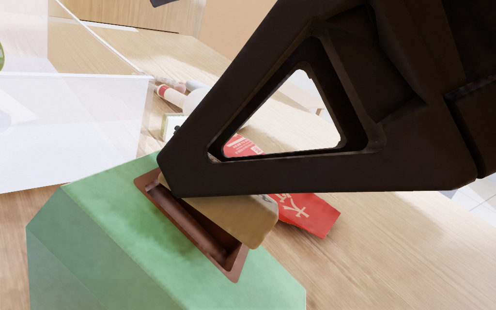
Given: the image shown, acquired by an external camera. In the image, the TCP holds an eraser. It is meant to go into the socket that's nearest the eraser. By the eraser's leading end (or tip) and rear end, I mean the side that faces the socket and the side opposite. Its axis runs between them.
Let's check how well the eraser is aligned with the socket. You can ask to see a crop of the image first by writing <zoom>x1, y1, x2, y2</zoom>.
<zoom>70, 80, 300, 310</zoom>
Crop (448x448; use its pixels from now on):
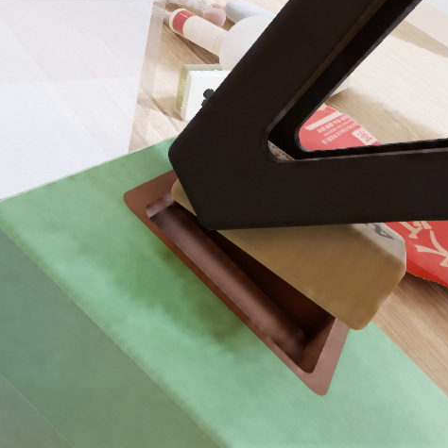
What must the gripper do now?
Swing the eraser's rear end 10° down in the image and 8° toward the camera, pivoting on its leading end. Shift the eraser 1 mm up in the image and 3 mm away from the camera. Then slide it straight in.
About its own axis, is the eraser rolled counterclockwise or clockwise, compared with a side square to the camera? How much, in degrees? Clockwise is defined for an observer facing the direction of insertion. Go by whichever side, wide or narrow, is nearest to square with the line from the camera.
clockwise, 2°
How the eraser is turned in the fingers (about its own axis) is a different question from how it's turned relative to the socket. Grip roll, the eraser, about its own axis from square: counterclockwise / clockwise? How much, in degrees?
0°
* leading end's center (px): (275, 250)
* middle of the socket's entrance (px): (249, 266)
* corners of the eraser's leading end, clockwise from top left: (162, 195), (208, 180), (367, 296), (359, 338)
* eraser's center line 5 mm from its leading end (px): (291, 228)
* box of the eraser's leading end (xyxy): [162, 180, 367, 338]
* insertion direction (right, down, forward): [-0.69, 0.69, 0.23]
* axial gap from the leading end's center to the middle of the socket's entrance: 7 mm
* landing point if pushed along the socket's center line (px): (249, 276)
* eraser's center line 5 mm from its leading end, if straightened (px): (294, 232)
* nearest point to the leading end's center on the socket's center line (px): (275, 241)
